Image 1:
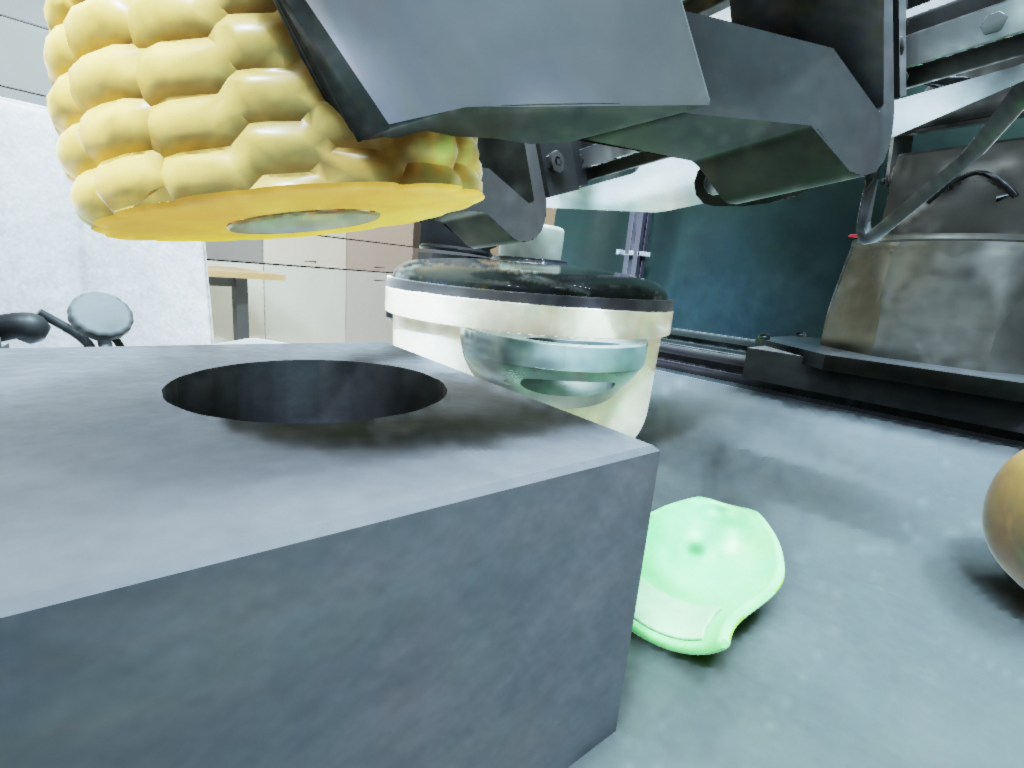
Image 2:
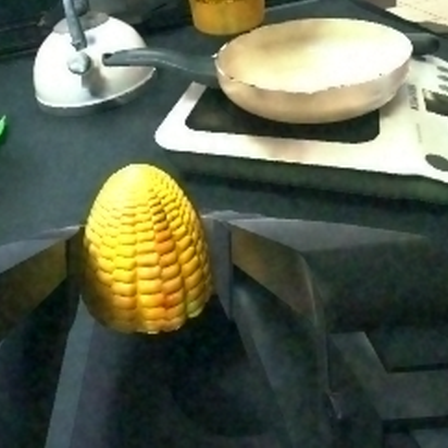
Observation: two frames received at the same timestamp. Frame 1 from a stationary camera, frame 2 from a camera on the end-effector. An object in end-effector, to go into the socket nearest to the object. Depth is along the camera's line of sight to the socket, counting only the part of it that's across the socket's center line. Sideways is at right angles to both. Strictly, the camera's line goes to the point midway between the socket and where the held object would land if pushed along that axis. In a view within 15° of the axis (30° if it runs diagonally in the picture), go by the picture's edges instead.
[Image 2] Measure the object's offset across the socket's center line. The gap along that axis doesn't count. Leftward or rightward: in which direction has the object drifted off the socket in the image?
Leftward

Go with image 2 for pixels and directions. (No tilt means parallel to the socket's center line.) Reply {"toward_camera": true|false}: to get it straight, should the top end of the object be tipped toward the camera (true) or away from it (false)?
{"toward_camera": true}

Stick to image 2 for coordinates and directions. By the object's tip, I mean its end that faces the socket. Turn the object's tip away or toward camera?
away

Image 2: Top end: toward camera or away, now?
away

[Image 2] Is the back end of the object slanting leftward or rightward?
It slants rightward.

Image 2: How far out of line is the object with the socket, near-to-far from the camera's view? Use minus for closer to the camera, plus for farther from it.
+11.3 mm

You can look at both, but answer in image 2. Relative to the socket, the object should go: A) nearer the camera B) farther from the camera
A
